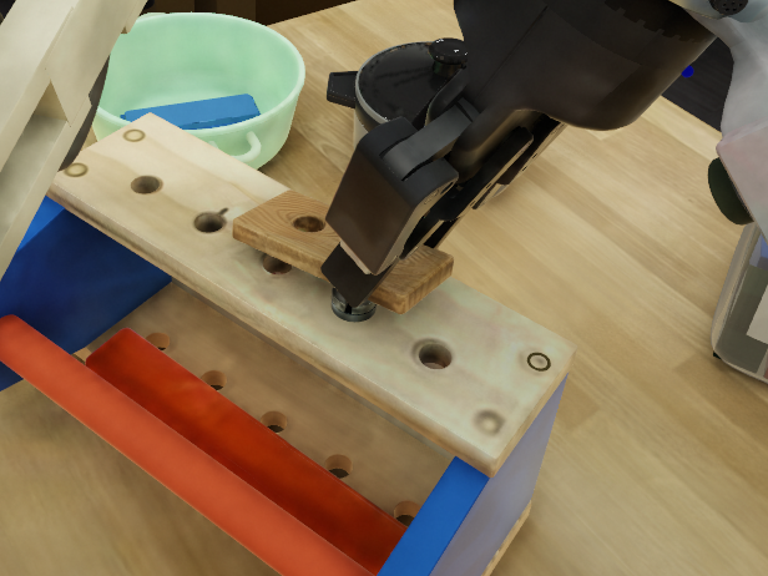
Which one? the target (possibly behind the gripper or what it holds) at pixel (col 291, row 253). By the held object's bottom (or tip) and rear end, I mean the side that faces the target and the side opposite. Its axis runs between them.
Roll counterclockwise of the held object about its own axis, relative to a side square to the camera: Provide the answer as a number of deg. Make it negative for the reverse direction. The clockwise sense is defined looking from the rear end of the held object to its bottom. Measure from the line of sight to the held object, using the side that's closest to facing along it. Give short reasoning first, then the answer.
Across its bottom, its midline runs from (260, 221) to (429, 295)
Square to the camera, that would run from (235, 248) to (444, 264)
So it's rolled about 34° clockwise
Answer: -34
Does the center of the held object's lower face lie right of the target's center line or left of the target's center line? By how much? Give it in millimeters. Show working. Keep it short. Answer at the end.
Bottom at (340, 256), target at (291, 253)
Gap along the axis ≈ 10.0 mm
Pushed straight on, it lands at (339, 273)
Its miss has a component of 48.3 px right
Scale that way ≈ 2.3 px/mm
Offset = 48.3 / 2.3 = 21.0 mm
Answer: right, 21.0 mm
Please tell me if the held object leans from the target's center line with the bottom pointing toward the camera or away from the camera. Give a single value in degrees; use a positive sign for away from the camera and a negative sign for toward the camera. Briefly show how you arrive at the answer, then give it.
If it were straight, the held object would be seen about 47° from end-on
It's seen about 59° from end-on
Its rear end leans 59 - 47 = 12° away from the camera, so its bottom points toward the camera
Answer: -12
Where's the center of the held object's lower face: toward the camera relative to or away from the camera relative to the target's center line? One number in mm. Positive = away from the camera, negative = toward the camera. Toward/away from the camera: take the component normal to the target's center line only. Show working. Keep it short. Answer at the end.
Bottom at (340, 256), target at (291, 253)
Gap along the axis ≈ 10.0 mm
Pushed straight on, it lands at (339, 273)
Its miss has a component of 17.8 px toward the camera
Scale that way ≈ 1.61 px/mm
Offset = 17.8 / 1.61 = 11.1 mm
Answer: -11.1
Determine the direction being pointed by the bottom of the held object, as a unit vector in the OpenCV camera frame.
[-0.09, 0.92, 0.38]
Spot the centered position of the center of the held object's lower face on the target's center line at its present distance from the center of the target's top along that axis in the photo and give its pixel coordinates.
(292, 236)
